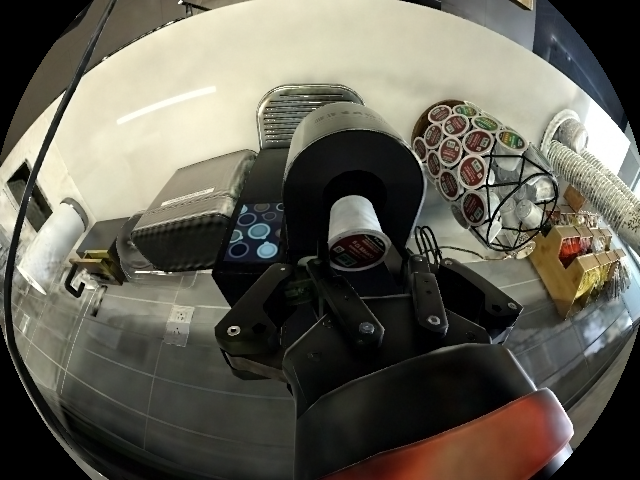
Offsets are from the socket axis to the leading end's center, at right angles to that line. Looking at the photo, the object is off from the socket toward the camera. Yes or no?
No

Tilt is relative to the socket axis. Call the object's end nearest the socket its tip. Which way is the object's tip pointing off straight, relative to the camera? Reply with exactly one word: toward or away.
toward

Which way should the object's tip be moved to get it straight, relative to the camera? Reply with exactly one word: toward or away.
away

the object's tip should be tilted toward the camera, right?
no

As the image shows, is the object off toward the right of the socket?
No

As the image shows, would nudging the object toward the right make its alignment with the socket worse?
No

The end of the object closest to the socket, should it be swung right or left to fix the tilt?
It should be swung left.

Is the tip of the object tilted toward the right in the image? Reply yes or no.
yes
